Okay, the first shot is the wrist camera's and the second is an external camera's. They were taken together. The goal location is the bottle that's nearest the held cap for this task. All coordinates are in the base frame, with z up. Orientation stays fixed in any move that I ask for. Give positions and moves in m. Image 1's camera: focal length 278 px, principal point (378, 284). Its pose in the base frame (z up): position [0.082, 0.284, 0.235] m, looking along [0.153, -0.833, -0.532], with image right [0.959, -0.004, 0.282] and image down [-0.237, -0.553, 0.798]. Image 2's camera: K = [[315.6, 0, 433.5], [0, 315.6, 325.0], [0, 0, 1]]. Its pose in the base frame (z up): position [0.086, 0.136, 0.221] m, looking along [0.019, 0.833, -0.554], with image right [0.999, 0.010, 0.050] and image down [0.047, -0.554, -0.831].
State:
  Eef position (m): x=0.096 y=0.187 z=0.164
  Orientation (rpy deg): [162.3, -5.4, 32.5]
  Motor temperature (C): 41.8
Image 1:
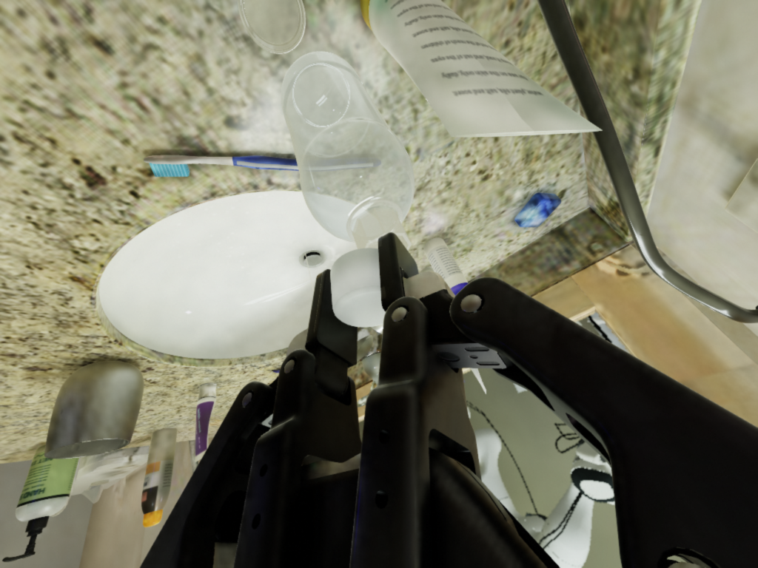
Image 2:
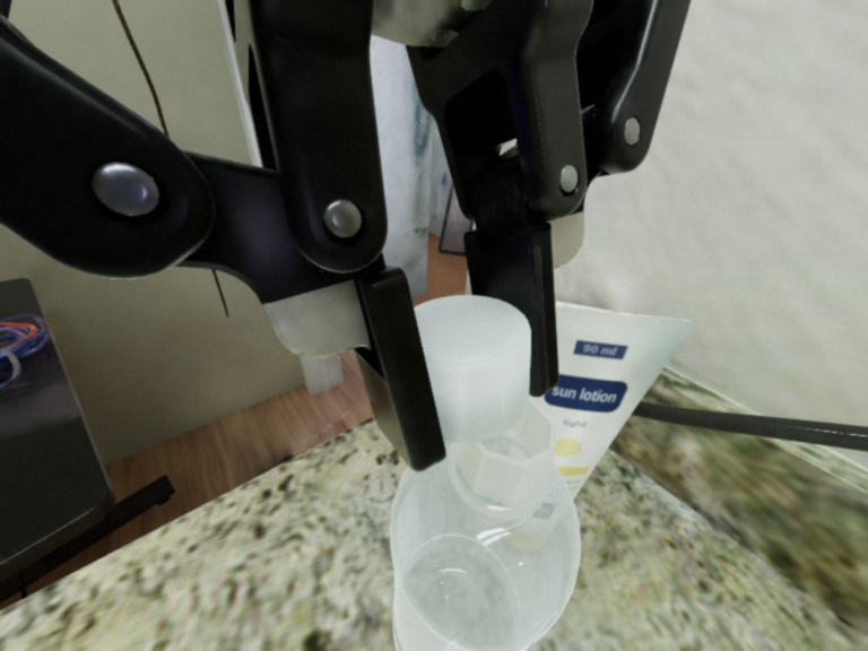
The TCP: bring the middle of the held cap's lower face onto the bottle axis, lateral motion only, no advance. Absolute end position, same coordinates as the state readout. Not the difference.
x=0.108 y=0.186 z=0.164
